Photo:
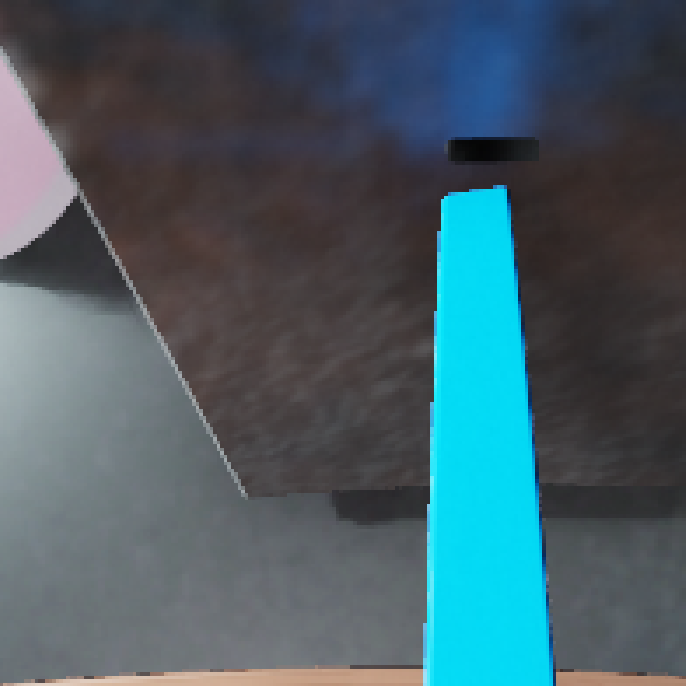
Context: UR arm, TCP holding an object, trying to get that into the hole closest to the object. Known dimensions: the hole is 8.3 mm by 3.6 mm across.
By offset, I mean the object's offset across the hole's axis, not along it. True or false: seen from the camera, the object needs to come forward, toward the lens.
True
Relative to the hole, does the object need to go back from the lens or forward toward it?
Forward toward the lens, 2.9 mm.
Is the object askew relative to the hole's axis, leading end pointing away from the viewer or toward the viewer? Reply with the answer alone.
Away
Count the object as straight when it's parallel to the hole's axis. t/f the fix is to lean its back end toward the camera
false
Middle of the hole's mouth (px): (493, 150)
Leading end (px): (476, 194)
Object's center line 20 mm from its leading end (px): (481, 361)
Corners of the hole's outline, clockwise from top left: (445, 138), (541, 137), (539, 162), (446, 163)
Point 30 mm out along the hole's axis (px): (503, 415)
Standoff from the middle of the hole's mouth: 3.4 mm
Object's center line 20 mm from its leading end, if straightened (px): (481, 366)
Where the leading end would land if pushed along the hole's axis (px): (475, 169)
